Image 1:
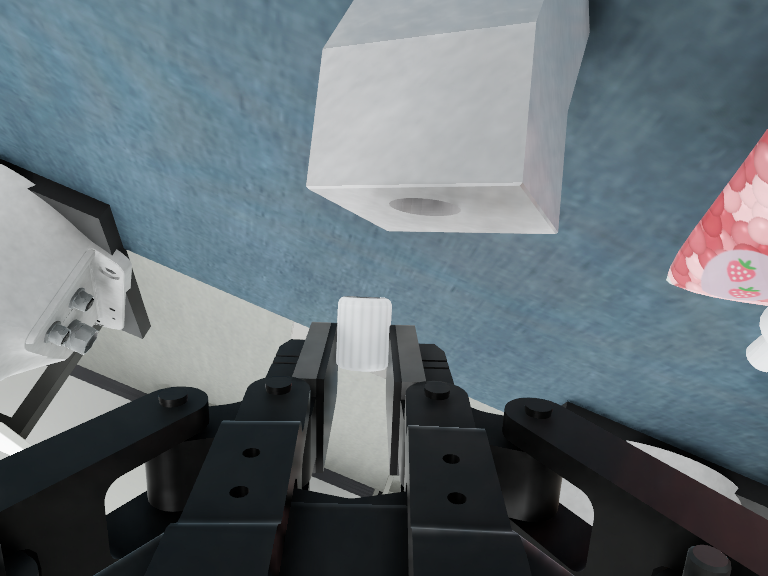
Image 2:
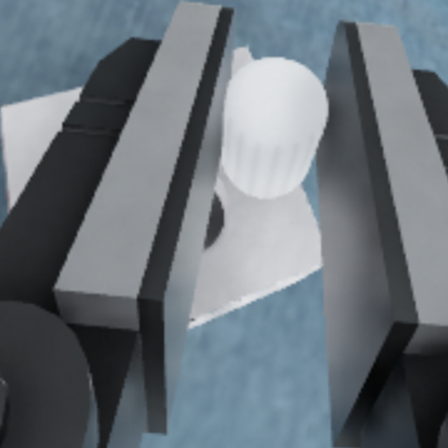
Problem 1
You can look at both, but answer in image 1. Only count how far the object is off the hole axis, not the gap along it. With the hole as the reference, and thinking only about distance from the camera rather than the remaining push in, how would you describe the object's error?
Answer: Further from the camera than the target

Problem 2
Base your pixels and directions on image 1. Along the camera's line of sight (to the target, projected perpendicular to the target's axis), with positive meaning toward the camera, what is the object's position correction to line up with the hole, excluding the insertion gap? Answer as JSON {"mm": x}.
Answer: {"mm": 3}

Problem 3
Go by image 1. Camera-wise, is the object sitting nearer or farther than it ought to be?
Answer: farther

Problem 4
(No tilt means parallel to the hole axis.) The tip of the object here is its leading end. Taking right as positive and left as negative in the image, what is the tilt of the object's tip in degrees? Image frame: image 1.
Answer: -3.5°

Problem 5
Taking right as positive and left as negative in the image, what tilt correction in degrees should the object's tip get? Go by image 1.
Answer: 3.5°

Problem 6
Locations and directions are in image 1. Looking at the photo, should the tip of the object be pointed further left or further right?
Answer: It should be pointed further right.

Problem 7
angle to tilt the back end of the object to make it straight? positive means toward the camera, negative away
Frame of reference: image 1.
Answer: +6.1°

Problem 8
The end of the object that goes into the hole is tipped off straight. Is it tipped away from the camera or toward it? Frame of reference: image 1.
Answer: toward

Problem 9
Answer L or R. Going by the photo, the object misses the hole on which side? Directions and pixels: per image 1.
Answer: L
